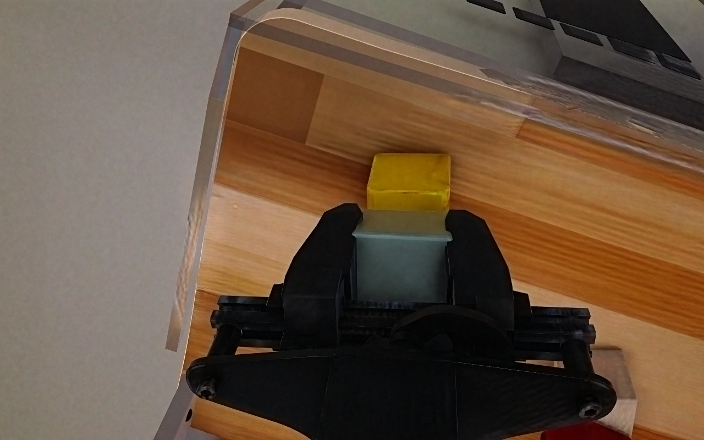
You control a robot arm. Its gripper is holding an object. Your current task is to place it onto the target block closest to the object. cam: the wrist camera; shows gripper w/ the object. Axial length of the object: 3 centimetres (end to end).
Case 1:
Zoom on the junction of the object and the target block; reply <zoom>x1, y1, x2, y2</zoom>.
<zoom>290, 170, 530, 410</zoom>
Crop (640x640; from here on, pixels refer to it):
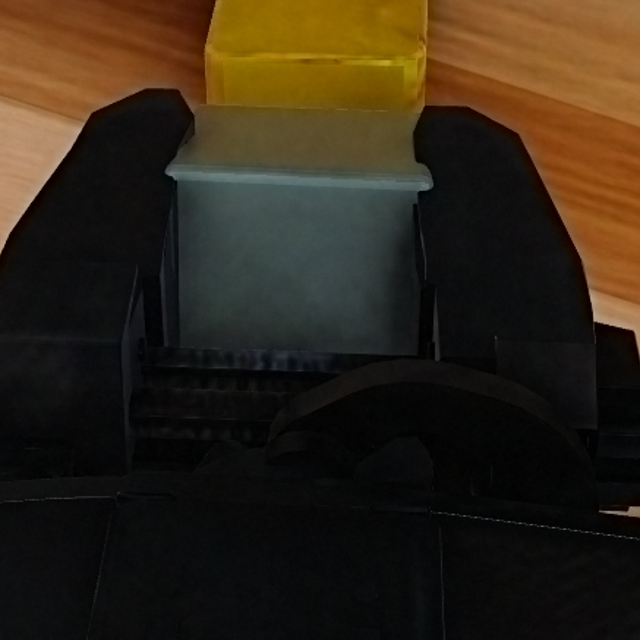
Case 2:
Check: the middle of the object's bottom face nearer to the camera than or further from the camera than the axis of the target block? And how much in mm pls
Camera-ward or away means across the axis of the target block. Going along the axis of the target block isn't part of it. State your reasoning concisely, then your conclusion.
Leading end at (308, 217), target block at (314, 151)
Gap along the axis ≈ 14.8 mm
Pushed straight on, it lands at (315, 152)
Its miss has a component of 0.8 px further from the camera
Scale that way ≈ 6.16 px/mm
Offset = 0.8 / 6.16 = 0.1 mm
So: further, 0.1 mm
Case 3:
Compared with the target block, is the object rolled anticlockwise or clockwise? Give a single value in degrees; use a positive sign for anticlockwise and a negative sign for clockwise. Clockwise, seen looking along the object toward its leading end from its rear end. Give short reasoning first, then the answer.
Across its leading end, its midline runs from (193, 211) to (425, 223)
Matched to the target block, that would run from (193, 213) to (425, 221)
So it's rolled about 1° clockwise
So: -1
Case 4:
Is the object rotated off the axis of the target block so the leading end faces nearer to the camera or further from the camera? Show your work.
If it were straight, the object would be seen about 36° from end-on
It's seen about 18° from end-on
Its rear end leans 36 - 18 = 18° nearer to the camera, so its leading end points further from the camera
So: further
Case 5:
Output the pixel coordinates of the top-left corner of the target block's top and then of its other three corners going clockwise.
(205, 54), (422, 58), (417, 243), (215, 236)
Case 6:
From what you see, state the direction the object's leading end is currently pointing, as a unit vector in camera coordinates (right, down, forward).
[0.14, -0.26, 0.96]
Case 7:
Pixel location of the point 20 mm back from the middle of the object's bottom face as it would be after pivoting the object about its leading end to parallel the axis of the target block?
(296, 317)
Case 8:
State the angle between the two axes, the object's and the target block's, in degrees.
18°
